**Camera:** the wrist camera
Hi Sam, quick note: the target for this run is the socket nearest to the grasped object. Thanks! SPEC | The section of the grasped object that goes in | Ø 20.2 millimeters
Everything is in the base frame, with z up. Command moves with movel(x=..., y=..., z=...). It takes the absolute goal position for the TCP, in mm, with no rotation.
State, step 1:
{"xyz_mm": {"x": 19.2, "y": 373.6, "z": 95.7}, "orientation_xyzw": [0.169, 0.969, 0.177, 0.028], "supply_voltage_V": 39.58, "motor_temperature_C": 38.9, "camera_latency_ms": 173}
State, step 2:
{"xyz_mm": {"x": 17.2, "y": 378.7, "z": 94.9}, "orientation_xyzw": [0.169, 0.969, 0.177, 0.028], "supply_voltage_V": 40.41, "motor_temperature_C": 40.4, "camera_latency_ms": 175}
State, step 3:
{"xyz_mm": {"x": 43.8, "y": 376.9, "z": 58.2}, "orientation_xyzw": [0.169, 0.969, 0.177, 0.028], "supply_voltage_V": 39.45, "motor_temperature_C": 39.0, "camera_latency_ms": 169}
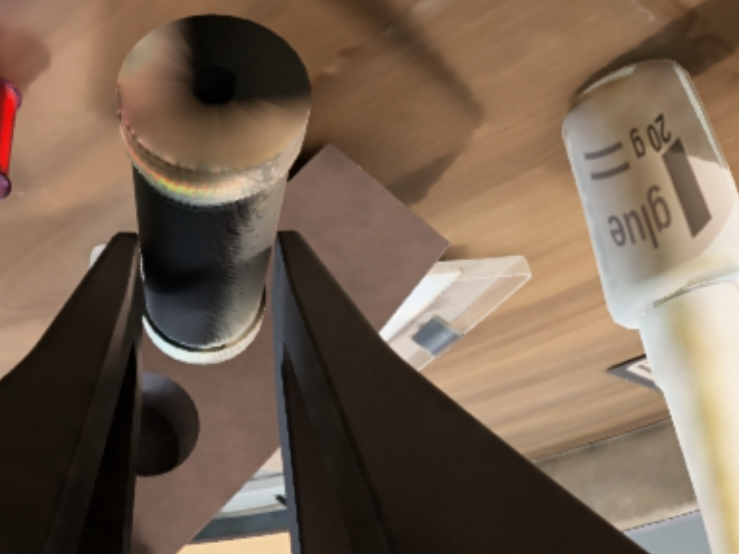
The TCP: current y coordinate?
376.9 mm
